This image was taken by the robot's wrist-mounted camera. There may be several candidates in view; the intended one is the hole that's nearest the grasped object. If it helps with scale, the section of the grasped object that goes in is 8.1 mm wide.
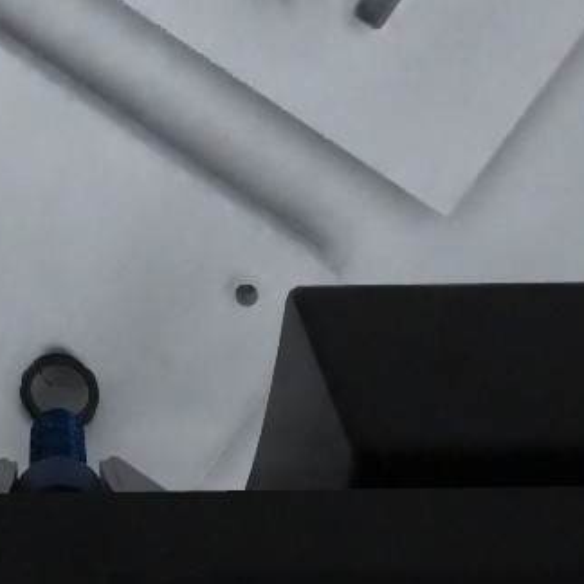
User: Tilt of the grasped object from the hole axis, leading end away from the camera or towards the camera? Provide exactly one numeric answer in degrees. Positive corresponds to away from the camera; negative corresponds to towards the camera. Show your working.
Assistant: Leading end at (57, 433)
10 mm back along its center line: (58, 465)
If it were straight, that would be at (50, 471)
The difference has a component of 7.3 px towards the camera
At about 6.8 px/mm, that's 7.3 / 6.8 = 1.1 mm
Its rear end leans asin(1.1 / 10) = 6° that way, so its leading end points away from the camera
Final answer: +6
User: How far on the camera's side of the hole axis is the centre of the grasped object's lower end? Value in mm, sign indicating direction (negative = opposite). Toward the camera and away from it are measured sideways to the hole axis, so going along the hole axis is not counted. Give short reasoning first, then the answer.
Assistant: Leading end at (57, 433), hole at (59, 393)
Gap along the axis ≈ 2.3 mm
Pushed straight in, it lands at (58, 425)
Its miss has a component of 31.6 px away from the camera
Scale that way ≈ 6.34 px/mm
Offset = 31.6 / 6.34 = 5.0 mm
Final answer: -5.0
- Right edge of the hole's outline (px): (88, 400)
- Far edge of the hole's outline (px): (54, 420)
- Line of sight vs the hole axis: 28 degrees
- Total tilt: 8 degrees
